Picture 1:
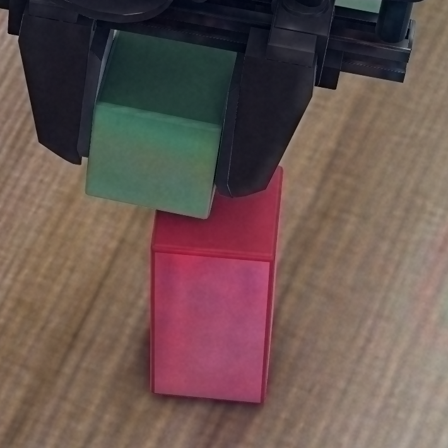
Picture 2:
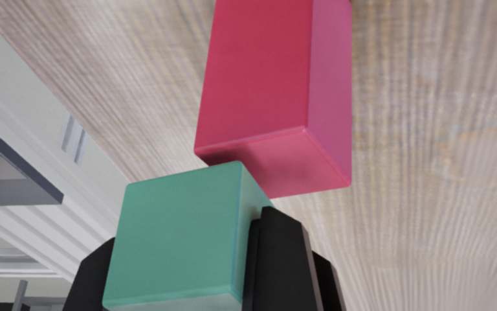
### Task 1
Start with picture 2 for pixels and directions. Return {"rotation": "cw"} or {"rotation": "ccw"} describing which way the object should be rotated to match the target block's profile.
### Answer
{"rotation": "ccw"}

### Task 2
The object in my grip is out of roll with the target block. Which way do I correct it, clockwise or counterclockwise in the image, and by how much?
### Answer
Counterclockwise, by 5°.

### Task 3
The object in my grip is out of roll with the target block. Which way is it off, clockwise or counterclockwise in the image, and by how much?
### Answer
Clockwise, by 5°.

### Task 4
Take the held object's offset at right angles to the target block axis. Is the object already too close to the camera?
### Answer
No

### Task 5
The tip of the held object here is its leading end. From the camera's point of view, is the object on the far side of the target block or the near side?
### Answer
The far side

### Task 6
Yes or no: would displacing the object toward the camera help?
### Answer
Yes

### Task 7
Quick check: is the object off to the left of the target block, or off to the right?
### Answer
It's off to the left.

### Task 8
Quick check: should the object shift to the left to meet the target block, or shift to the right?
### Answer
It should shift to the right.

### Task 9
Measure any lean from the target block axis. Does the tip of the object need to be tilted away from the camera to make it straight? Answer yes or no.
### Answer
no

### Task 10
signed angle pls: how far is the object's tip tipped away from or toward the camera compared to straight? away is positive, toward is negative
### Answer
+7°
